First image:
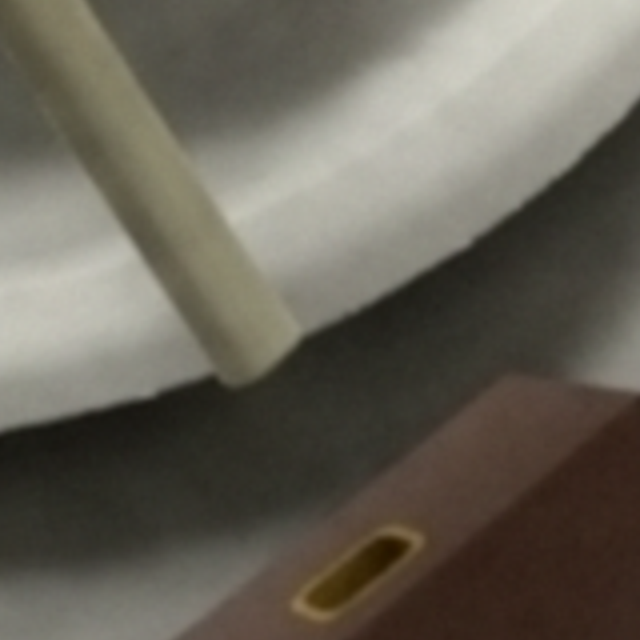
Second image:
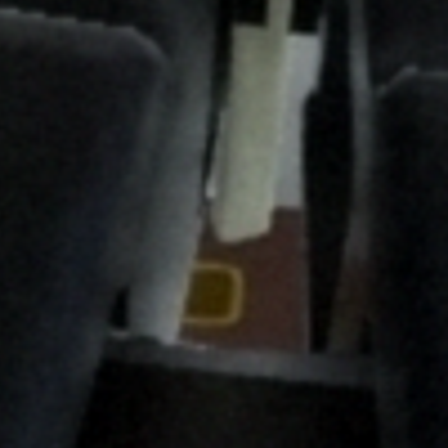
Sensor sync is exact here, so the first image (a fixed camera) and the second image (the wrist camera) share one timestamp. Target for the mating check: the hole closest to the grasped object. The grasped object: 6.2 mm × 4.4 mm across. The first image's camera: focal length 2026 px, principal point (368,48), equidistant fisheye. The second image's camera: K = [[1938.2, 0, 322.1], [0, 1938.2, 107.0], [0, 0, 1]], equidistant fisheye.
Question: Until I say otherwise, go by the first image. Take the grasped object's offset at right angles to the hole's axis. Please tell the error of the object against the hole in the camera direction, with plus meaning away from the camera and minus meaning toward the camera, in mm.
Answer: +4.0 mm

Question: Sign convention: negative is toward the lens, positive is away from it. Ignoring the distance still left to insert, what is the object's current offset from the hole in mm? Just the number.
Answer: 4.0

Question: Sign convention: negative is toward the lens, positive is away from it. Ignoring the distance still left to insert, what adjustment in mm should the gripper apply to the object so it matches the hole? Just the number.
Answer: -4.0

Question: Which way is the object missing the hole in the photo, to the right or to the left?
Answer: It's missing it to the right.
